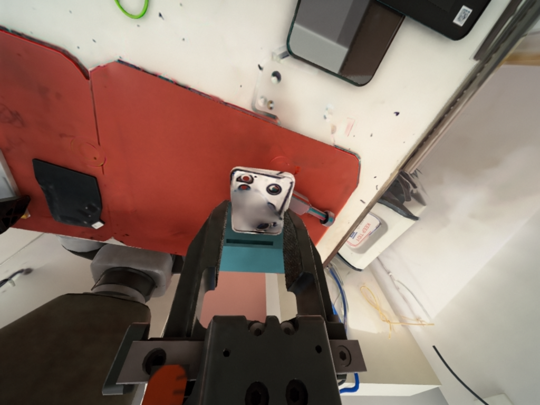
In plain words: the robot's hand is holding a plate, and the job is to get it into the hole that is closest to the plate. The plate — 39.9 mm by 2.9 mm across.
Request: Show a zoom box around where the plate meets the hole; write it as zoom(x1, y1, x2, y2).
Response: zoom(200, 130, 350, 280)
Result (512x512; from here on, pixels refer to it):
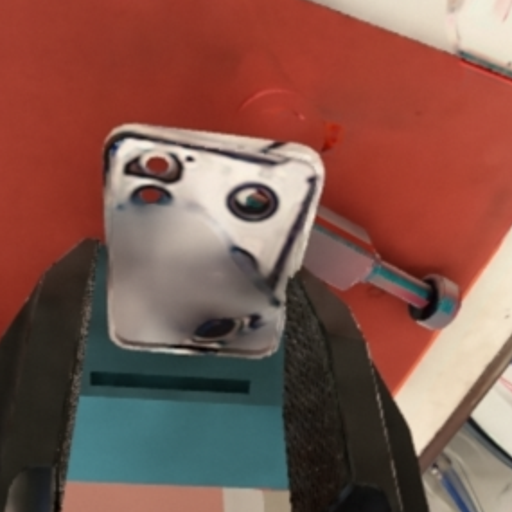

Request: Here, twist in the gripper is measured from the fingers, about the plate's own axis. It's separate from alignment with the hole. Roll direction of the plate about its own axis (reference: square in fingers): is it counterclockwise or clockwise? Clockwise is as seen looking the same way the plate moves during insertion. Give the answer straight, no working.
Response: Clockwise

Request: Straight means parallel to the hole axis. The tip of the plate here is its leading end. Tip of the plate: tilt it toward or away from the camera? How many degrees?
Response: Toward, 12°

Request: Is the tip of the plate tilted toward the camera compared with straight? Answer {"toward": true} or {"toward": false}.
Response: {"toward": false}

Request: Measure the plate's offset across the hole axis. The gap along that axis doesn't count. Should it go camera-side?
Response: No.

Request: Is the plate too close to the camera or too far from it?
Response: Too close

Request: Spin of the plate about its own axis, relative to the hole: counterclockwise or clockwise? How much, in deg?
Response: 1° clockwise
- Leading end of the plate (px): (193, 349)
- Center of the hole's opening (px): (171, 382)
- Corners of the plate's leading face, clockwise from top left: (119, 339), (266, 350), (266, 360), (117, 349)
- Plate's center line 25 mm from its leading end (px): (202, 282)
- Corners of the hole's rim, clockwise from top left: (90, 371), (251, 380), (252, 394), (87, 385)
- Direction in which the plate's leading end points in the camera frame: [-0.13, 0.69, 0.71]
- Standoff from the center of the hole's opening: 13.8 mm
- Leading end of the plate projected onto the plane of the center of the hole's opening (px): (188, 389)
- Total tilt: 12°
